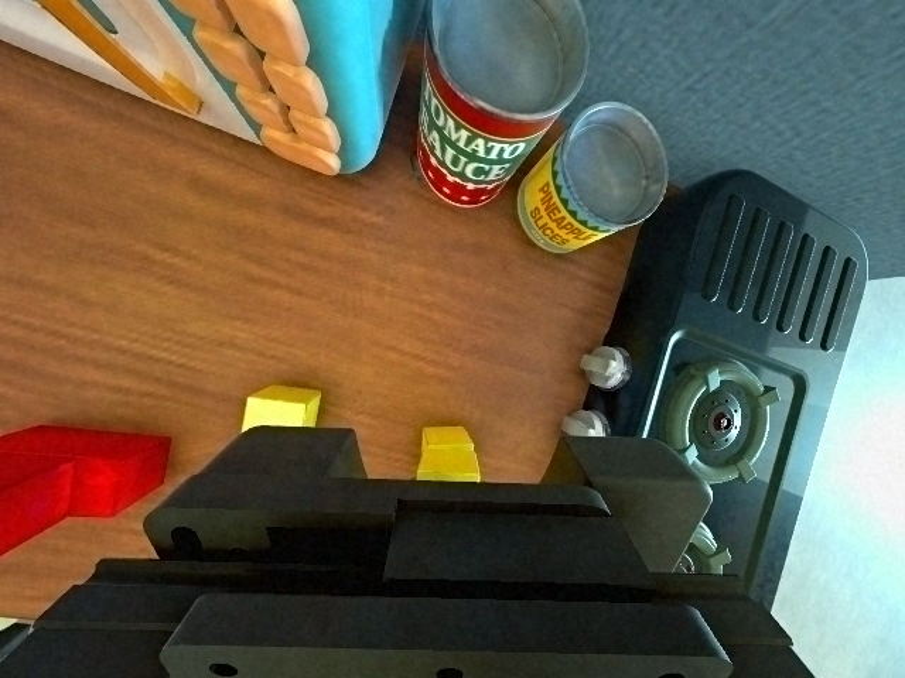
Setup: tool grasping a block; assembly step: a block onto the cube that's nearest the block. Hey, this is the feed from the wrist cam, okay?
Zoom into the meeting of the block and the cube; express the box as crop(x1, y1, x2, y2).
crop(390, 400, 540, 550)
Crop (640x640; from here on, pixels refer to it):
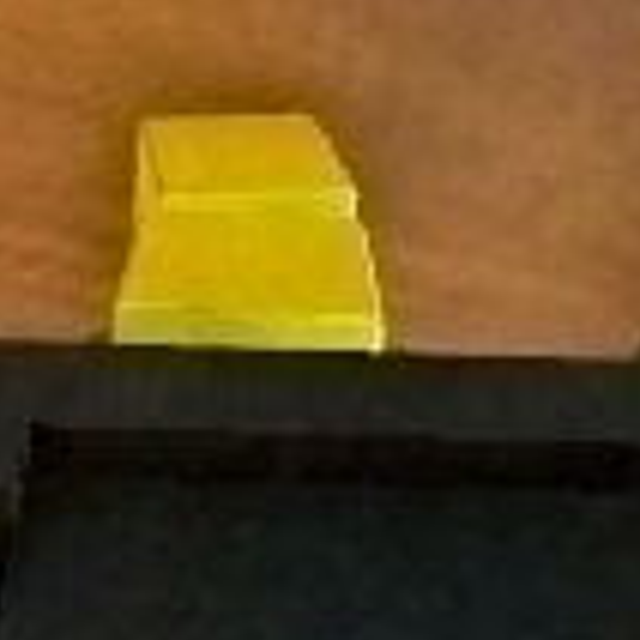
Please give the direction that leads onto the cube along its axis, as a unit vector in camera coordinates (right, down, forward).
[-0.20, -0.05, 0.98]
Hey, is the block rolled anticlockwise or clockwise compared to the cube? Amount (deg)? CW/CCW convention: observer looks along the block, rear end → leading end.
clockwise, 1°
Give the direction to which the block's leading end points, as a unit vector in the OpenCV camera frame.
[-0.01, 0.04, 1.00]
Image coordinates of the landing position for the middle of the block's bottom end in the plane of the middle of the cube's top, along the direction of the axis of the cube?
(237,298)
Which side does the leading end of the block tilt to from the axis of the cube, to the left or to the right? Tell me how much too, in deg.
right, 9°
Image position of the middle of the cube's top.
(255,293)
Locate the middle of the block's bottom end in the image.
(245,321)
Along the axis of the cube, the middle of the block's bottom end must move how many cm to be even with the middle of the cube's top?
0.60 cm
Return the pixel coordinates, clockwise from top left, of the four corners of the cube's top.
(155,194), (359,185), (350,388), (148,405)
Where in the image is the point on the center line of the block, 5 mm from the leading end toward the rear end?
(244,339)
